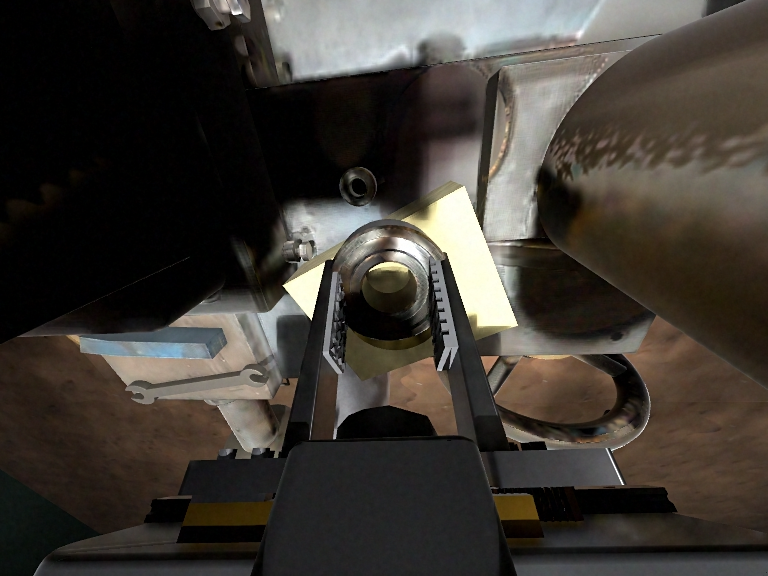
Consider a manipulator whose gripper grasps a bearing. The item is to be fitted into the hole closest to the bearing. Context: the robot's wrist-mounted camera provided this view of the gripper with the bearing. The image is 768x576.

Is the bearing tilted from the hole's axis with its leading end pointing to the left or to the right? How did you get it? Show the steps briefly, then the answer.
Leading end at (388, 272)
20 mm back along its center line: (389, 287)
If it were straight, that would be at (386, 292)
The difference has a component of 3.0 px to the right
At about 2.45 px/mm, that's 3.0 / 2.45 = 1.2 mm
Its back end leans asin(1.2 / 20) = 3° that way, so its leading end points to the left
=> left
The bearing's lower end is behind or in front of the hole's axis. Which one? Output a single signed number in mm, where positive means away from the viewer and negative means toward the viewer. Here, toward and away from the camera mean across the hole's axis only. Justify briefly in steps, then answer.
Leading end at (388, 272), hole at (393, 312)
Gap along the axis ≈ 3.3 mm
Pushed straight in, it lands at (388, 269)
Its miss has a component of 42.3 px toward the viewer
Scale that way ≈ 1.68 px/mm
Offset = 42.3 / 1.68 = 25.2 mm
=> -25.2
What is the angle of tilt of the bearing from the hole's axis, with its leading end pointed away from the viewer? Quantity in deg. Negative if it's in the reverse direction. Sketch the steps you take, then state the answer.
If it were straight, the bearing would be seen about 24° from end-on
It's seen about 18° from end-on
Its back end leans 24 - 18 = 6° toward the viewer, so its leading end points away from the viewer
=> 6
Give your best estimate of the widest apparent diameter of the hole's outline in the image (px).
100
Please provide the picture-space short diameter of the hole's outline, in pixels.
83
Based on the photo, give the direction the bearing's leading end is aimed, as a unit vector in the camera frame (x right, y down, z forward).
[-0.01, -0.37, 0.93]
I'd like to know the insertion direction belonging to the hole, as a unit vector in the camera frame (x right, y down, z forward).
[0.06, -0.47, 0.88]
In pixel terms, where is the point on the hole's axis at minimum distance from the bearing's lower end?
(393, 315)
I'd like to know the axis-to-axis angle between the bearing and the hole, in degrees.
7
